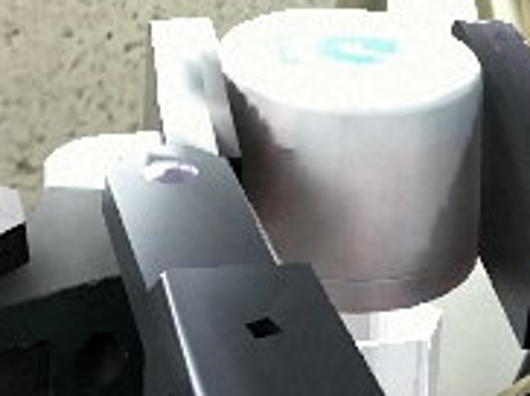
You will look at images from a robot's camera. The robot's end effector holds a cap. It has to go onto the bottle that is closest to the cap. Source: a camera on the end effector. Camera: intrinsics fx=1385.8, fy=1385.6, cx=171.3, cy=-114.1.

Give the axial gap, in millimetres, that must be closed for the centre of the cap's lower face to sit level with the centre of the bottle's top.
8.5 mm
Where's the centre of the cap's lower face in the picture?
(336, 237)
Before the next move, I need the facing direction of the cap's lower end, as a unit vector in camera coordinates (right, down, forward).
[-0.03, 0.96, 0.27]
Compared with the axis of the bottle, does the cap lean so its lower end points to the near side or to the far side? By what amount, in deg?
15° to the far side
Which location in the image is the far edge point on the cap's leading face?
(340, 172)
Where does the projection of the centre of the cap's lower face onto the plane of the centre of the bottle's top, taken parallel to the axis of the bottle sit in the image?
(331, 309)
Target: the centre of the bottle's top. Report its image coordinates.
(328, 307)
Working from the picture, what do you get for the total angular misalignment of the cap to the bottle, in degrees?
15
